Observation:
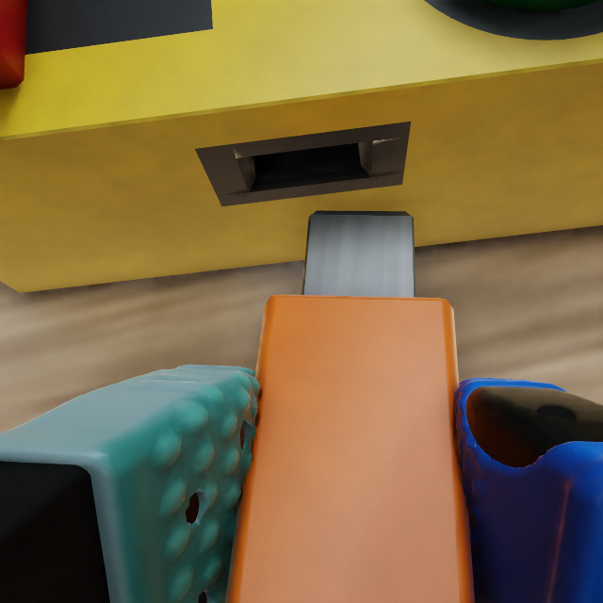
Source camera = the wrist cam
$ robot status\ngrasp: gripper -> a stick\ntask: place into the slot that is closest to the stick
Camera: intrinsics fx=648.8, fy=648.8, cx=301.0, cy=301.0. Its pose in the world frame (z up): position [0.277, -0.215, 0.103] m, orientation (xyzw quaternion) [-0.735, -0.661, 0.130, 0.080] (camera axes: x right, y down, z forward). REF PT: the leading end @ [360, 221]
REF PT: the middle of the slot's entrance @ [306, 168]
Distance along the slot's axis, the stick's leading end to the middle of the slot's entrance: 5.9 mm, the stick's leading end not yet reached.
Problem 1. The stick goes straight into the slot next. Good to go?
Not yet. Swing the stick's rear end 8 degrees right and 19 degrees to the far side, pivoting on its leading end. Shift the stick 6 mm left and 4 mm to the near side. Then guide it straight in.
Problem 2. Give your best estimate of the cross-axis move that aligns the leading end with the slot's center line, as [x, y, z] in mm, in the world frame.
[0.0, -5.8, 4.3]
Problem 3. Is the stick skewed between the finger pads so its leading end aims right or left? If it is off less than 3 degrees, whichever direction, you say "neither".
neither
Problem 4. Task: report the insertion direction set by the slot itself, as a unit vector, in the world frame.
[-1.00, 0.00, 0.00]
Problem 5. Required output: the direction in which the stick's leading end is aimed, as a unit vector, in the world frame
[-0.94, 0.14, -0.32]
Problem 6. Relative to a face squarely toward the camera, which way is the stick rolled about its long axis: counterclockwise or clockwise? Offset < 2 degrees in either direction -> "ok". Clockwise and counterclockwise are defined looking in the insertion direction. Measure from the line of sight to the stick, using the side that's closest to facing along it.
ok
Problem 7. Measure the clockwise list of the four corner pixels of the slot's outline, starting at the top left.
[241, 159], [367, 143], [366, 175], [252, 189]
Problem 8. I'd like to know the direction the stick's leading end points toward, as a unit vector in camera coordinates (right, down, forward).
[0.08, -0.81, 0.58]
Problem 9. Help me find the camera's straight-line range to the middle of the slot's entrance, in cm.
8.0 cm
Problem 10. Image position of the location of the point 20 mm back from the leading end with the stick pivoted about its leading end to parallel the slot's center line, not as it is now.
[381, 380]
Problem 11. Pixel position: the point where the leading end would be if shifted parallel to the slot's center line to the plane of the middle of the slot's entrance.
[355, 178]
